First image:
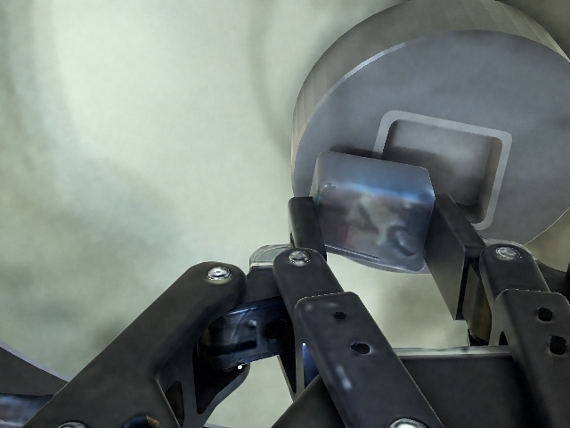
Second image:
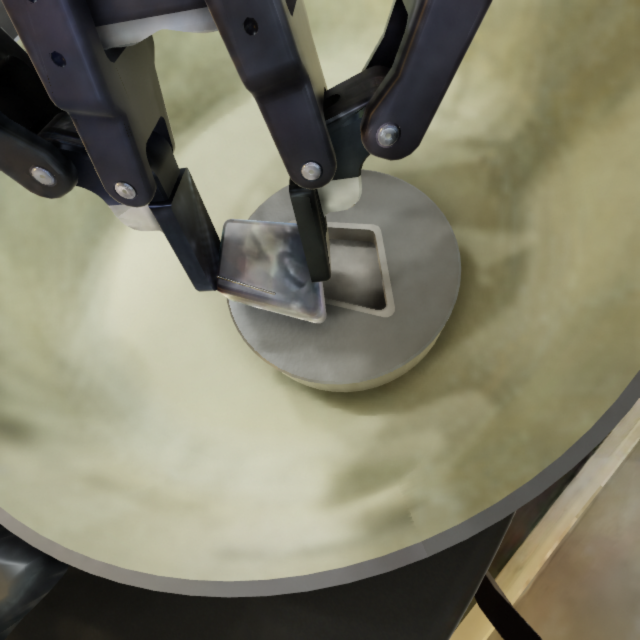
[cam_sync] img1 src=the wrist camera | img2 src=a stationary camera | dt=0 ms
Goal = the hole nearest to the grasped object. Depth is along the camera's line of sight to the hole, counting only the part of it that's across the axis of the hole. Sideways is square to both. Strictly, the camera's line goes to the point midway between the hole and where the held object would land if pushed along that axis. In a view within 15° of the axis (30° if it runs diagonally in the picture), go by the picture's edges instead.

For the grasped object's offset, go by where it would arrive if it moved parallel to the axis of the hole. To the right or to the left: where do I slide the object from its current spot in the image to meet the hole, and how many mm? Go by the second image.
To the right, 23.1 mm

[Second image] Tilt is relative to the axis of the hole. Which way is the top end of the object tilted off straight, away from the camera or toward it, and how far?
Toward the camera, 4 degrees
